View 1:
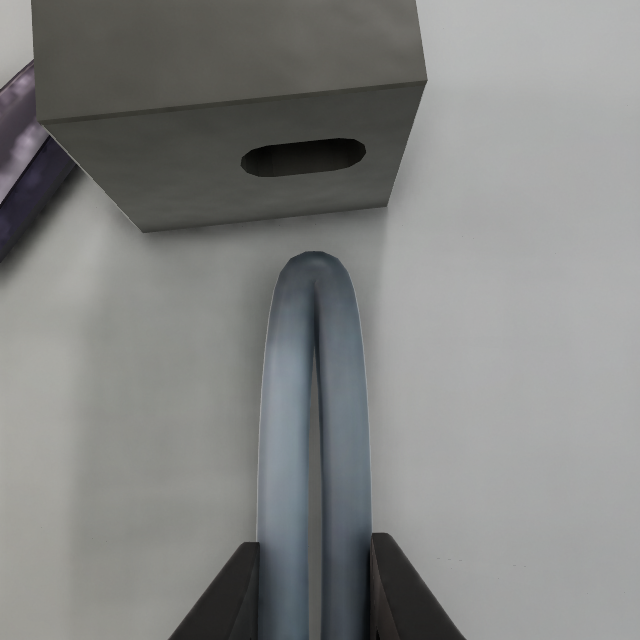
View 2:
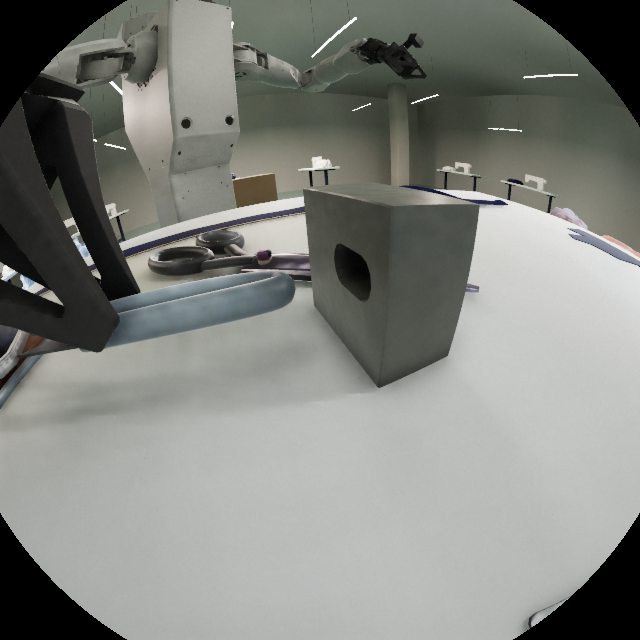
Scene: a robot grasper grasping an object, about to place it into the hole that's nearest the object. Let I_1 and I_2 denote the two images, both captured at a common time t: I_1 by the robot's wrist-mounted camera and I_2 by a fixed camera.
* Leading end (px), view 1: [314, 252]
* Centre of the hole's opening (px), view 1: [303, 158]
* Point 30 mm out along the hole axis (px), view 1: [321, 311]
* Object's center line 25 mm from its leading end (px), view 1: [314, 384]
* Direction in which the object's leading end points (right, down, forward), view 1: [0.00, -0.98, 0.20]
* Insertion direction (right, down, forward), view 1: [-0.11, -0.98, 0.16]
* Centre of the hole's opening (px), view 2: [350, 271]
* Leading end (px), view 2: [294, 286]
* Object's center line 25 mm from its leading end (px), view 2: [211, 301]
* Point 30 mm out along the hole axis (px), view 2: [256, 294]
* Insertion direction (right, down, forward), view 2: [0.92, -0.27, 0.27]
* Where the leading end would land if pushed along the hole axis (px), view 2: [350, 273]
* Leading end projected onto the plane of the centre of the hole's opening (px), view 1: [303, 159]

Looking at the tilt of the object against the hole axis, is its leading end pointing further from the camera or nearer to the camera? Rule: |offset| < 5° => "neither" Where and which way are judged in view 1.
neither

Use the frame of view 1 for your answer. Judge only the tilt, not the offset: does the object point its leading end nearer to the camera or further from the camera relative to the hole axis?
Further

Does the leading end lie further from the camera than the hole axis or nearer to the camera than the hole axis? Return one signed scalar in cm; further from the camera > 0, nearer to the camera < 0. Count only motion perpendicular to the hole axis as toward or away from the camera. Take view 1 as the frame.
0.06

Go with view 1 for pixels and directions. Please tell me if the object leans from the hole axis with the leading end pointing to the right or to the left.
Right

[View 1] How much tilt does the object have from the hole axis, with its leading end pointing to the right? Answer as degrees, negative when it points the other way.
6

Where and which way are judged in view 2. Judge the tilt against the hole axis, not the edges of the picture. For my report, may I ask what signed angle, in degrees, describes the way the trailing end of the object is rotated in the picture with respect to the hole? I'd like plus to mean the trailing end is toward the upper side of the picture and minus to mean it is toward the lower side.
+5°

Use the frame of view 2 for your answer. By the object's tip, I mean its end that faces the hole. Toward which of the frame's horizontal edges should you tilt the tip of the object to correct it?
Toward the top edge

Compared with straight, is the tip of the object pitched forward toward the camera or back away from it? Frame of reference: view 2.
The tip is pitched forward toward the camera.

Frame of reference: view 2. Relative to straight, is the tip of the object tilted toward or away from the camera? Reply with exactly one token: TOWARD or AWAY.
TOWARD
